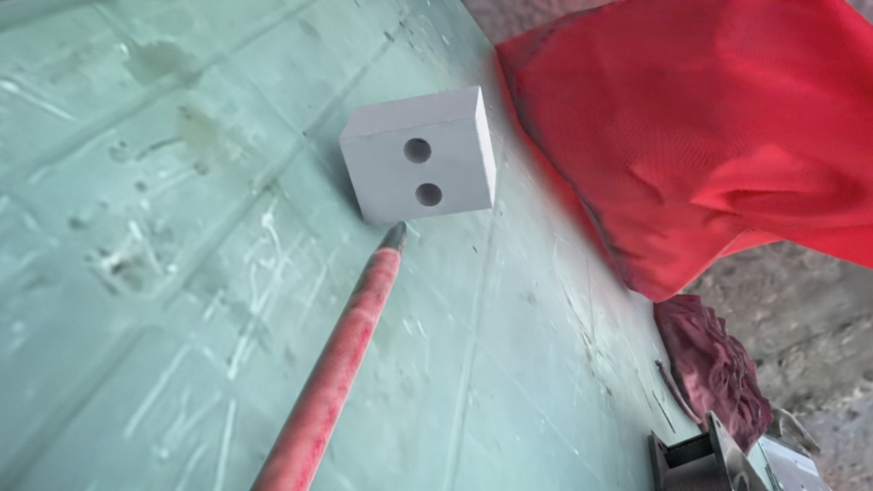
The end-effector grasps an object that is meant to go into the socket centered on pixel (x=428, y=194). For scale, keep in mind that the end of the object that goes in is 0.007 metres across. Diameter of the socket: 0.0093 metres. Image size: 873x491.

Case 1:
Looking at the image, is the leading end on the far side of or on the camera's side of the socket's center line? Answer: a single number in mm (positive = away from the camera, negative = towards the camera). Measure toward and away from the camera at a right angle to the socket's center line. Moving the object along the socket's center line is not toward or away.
-6.2
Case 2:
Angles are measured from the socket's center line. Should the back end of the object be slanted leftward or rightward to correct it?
It should be slanted rightward.
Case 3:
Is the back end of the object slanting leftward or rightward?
It slants leftward.
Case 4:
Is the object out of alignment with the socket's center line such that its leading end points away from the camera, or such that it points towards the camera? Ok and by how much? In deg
6° away
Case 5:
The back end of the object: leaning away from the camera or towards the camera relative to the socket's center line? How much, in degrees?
6° towards
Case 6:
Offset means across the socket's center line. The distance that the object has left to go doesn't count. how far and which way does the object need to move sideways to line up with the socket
5.9 mm right
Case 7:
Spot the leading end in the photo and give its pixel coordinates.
(401,225)
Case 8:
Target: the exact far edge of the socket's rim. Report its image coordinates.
(425,206)
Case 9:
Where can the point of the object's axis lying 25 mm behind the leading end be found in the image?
(382,266)
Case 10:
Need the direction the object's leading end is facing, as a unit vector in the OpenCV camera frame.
[0.15, -0.45, 0.88]
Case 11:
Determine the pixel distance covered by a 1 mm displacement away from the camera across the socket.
2.5
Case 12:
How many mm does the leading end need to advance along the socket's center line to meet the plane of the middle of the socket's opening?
32.2 mm
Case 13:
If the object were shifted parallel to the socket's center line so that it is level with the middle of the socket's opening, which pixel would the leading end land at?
(415,174)
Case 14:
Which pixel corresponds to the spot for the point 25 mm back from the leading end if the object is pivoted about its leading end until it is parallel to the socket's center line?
(387,275)
